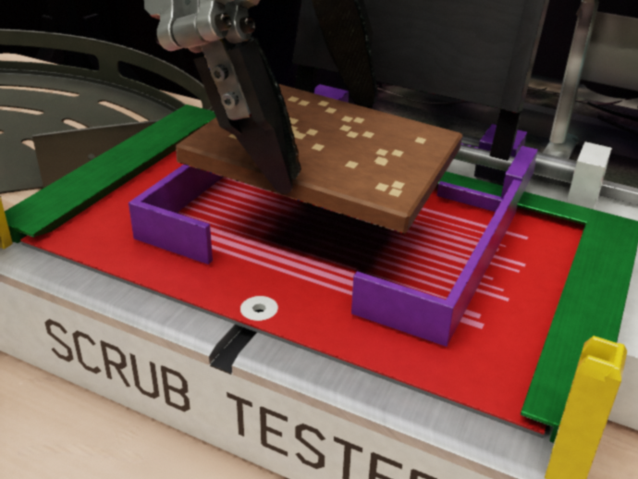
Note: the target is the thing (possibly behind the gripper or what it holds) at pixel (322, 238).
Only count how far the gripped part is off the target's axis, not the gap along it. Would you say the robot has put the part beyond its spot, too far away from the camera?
Yes
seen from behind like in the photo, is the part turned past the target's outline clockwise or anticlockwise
anticlockwise
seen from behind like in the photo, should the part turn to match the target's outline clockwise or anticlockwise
clockwise
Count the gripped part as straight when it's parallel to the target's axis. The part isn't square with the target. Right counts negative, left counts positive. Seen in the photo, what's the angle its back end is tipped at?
-3°
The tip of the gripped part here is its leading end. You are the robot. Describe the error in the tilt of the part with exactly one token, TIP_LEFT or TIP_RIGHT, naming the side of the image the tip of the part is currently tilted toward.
TIP_LEFT
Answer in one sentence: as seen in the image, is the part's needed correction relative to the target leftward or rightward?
Its needed correction is leftward.
